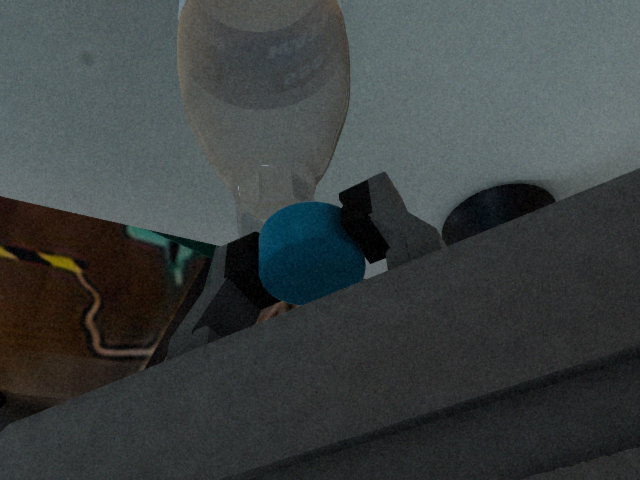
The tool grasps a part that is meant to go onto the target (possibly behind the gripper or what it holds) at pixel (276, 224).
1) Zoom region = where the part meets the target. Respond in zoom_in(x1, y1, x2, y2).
zoom_in(200, 120, 430, 350)
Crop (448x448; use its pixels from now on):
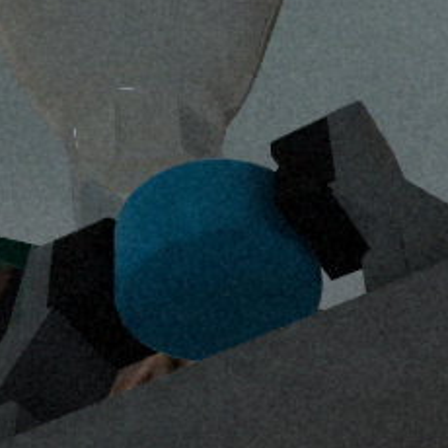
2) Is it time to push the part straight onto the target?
Not yet. Tilt the part's rear end 4° to the far side, pivoting on its leading end. Shift the part 9.6 mm left and 1.6 mm to the near side. Then guide it straight on.
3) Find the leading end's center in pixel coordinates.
[214, 228]
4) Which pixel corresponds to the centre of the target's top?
[149, 203]
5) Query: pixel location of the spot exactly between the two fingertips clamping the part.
[212, 199]
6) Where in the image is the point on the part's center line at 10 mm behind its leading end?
[217, 275]
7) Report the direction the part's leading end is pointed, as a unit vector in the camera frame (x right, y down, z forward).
[-0.07, -0.72, 0.69]
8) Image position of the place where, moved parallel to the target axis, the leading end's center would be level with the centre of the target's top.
[211, 204]
